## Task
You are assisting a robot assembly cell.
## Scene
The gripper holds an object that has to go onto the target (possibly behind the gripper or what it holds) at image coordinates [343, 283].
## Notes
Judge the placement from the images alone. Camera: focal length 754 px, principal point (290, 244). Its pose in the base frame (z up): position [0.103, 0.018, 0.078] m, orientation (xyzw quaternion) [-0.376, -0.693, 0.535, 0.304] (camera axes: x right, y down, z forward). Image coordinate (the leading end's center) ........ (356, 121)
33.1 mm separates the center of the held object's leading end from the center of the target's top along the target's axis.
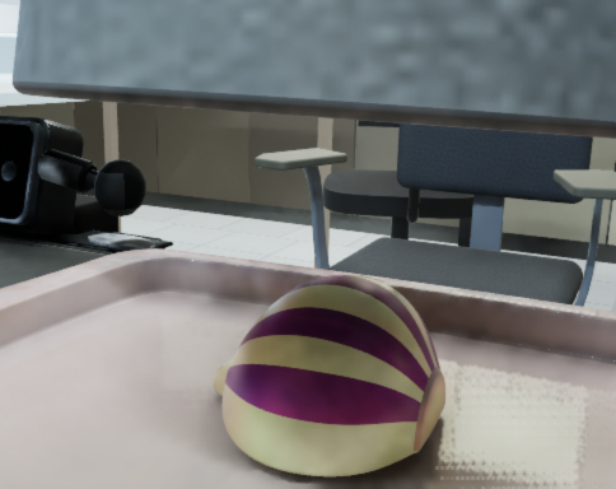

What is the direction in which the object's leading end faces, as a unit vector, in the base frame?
[0.09, 0.00, -1.00]

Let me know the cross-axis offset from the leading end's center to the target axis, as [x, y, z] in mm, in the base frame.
[-0.6, -1.8, 0.0]

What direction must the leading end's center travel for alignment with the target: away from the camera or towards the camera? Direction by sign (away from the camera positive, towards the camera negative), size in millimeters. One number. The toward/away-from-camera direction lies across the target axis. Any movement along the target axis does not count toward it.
1.3

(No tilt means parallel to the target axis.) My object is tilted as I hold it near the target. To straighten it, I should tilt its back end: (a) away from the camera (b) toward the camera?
b

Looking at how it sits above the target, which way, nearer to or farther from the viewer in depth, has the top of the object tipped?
Away from the viewer

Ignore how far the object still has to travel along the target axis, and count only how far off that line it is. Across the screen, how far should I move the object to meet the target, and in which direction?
1.3 mm to the left

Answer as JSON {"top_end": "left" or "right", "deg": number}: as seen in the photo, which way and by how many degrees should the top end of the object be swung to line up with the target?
{"top_end": "left", "deg": 2}

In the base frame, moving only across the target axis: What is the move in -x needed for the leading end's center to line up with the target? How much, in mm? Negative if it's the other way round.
0.6
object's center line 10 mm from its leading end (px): (360, 68)
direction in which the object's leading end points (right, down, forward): [-0.07, 0.98, 0.17]
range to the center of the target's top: 15.6 cm
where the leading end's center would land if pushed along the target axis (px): (350, 285)
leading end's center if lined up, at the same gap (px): (349, 120)
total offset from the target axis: 1.8 mm
